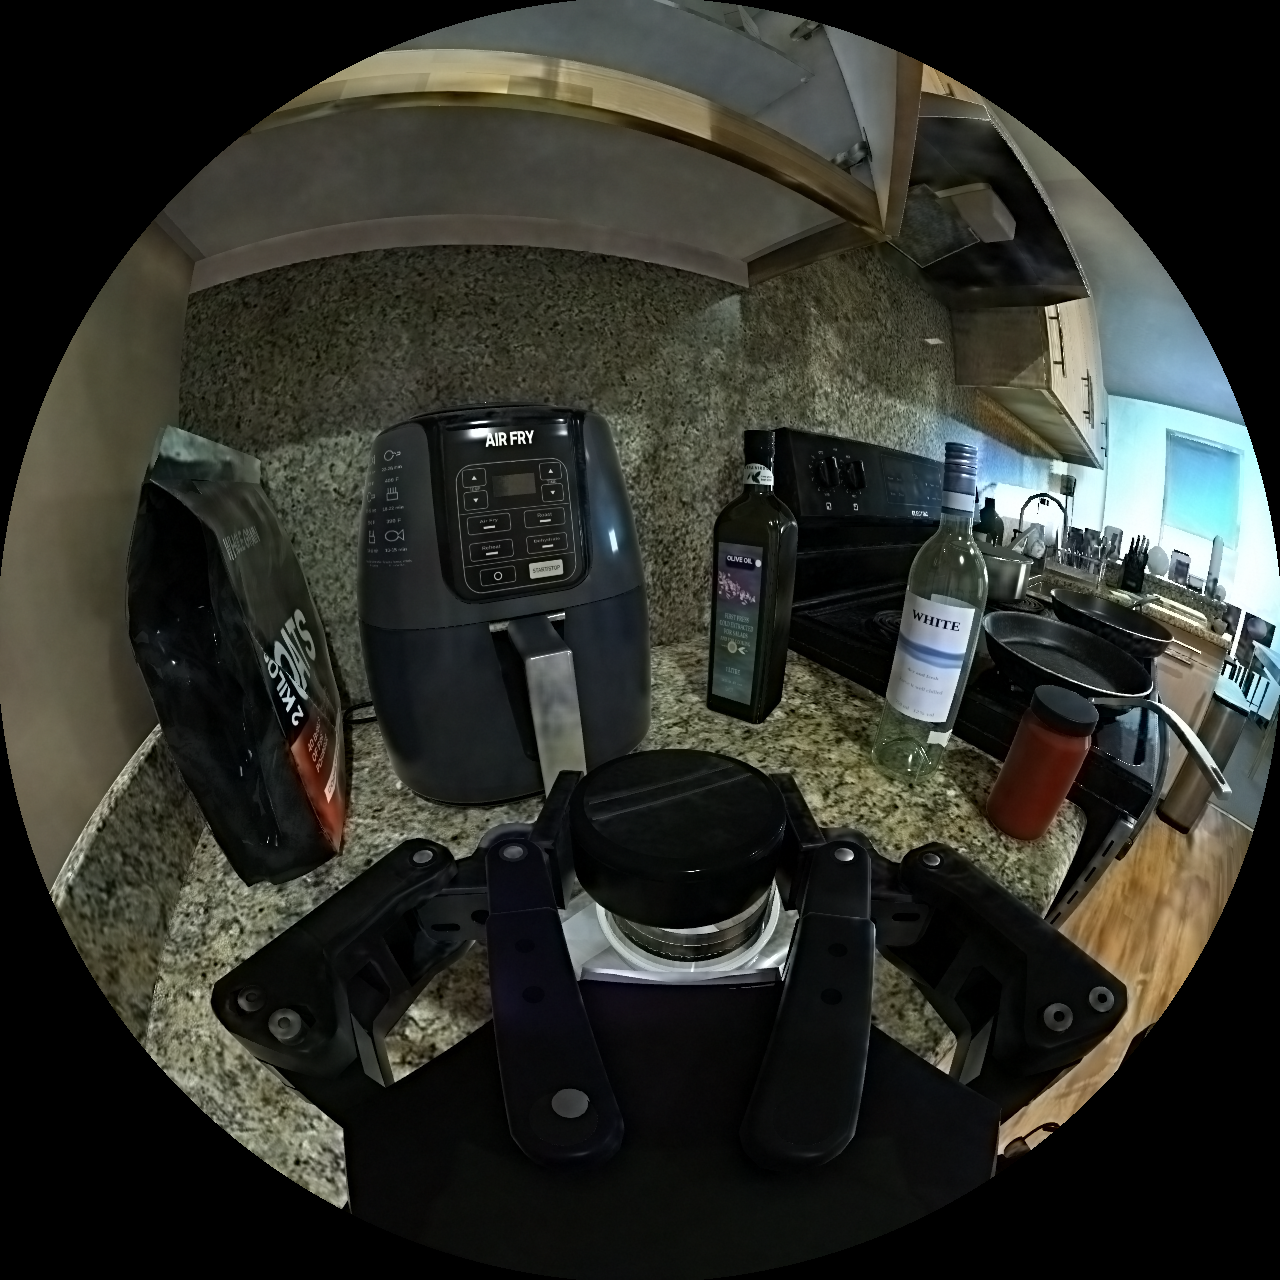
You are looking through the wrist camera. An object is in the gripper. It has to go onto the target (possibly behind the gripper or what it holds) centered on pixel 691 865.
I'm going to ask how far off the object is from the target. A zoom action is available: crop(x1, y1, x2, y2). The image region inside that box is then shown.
crop(480, 650, 880, 1050)
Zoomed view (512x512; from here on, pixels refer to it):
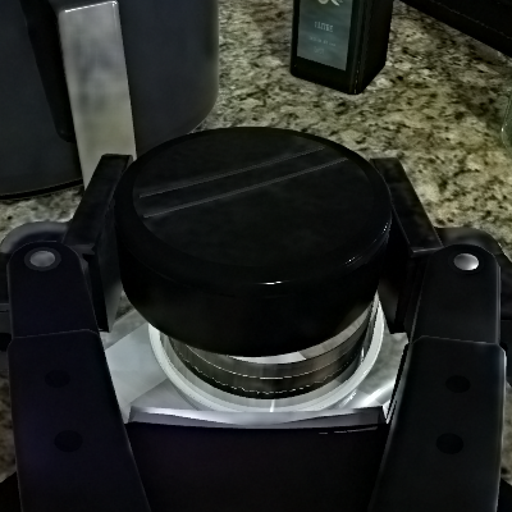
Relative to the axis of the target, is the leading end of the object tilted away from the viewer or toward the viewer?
Toward
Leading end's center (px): [250, 261]
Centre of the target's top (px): [270, 276]
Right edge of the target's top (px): [381, 278]
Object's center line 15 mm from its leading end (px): [252, 205]
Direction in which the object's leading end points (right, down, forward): [0.01, 0.97, 0.24]
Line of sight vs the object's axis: 49°
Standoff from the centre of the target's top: 5.4 mm
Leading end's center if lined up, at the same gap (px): [272, 260]
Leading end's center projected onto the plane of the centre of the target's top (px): [249, 277]
